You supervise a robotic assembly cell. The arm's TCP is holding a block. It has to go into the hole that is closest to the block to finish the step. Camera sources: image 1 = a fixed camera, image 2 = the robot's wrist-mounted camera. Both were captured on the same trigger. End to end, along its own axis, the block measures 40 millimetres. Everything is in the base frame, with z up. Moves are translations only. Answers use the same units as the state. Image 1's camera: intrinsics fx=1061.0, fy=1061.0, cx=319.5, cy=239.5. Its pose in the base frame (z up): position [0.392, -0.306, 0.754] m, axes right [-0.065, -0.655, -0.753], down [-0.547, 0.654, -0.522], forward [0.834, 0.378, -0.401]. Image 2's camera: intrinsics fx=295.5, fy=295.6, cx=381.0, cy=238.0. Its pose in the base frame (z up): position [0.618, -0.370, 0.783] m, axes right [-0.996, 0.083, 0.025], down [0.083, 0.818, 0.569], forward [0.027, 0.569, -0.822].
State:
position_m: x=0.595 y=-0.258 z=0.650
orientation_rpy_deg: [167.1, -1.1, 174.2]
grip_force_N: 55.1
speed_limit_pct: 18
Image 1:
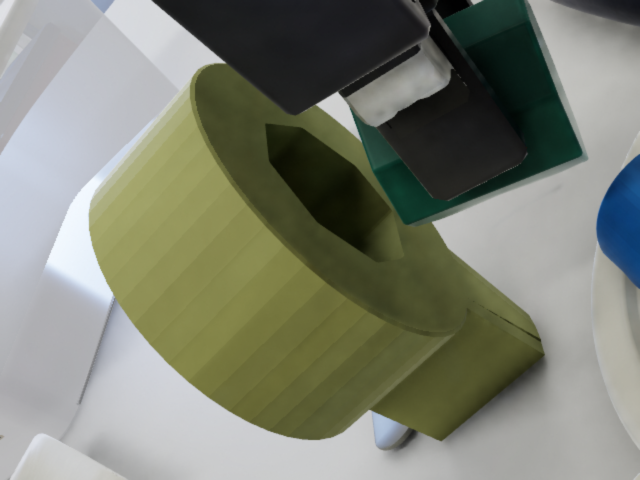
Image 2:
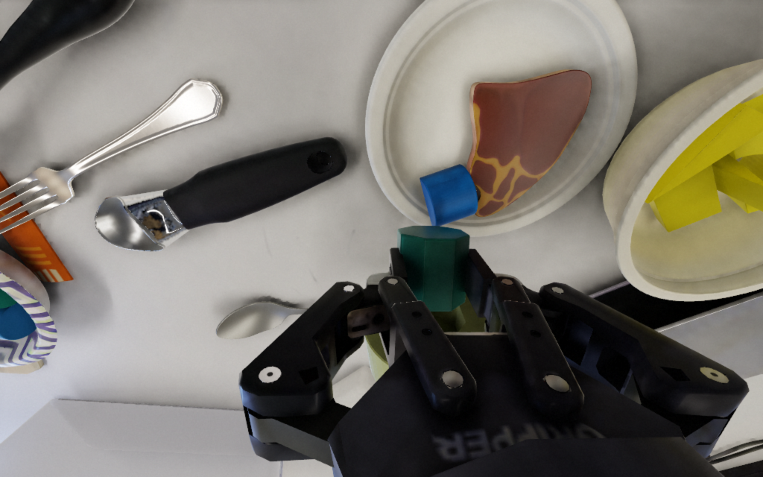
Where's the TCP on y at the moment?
-0.258 m
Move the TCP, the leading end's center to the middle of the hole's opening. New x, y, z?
x=0.595 y=-0.244 z=0.650
